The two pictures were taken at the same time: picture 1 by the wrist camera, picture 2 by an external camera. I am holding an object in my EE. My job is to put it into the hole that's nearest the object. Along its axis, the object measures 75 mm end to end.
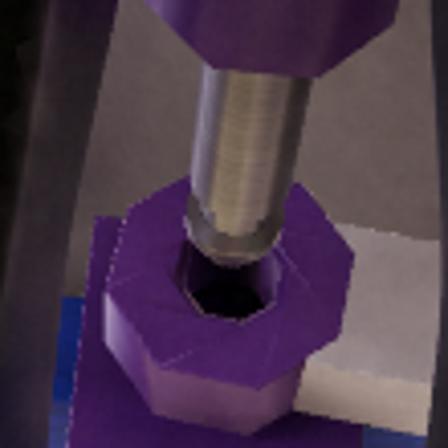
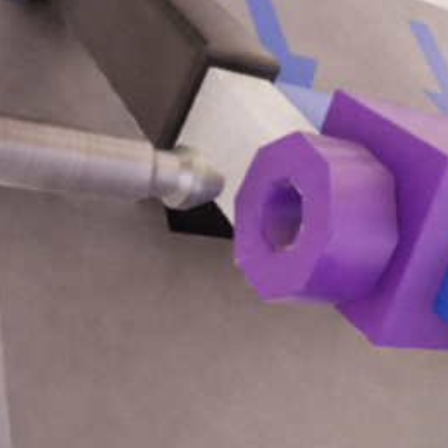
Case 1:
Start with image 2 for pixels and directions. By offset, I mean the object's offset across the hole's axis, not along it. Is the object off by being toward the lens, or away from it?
Toward the lens, 1.9 mm.
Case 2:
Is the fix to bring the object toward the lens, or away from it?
Away from the lens, 1.9 mm.
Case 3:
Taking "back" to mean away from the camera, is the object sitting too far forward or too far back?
too far forward
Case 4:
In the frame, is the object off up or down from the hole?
up
